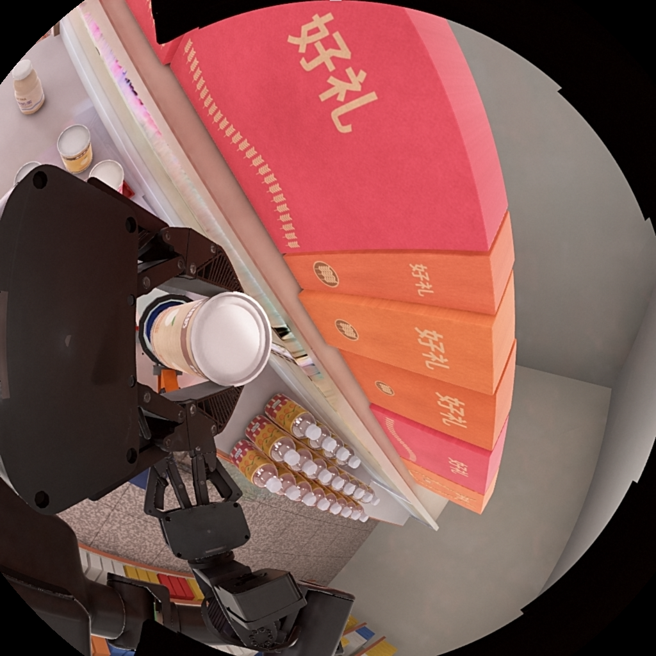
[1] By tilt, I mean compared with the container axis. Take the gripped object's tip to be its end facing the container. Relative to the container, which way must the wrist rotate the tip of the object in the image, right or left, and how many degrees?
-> Right, 9 degrees

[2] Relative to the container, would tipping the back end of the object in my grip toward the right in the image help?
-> No

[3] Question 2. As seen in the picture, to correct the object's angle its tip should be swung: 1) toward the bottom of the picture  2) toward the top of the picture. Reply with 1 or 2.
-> 2

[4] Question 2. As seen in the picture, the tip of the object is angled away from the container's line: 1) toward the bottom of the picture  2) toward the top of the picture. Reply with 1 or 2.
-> 1

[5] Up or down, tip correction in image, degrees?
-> Up 10°
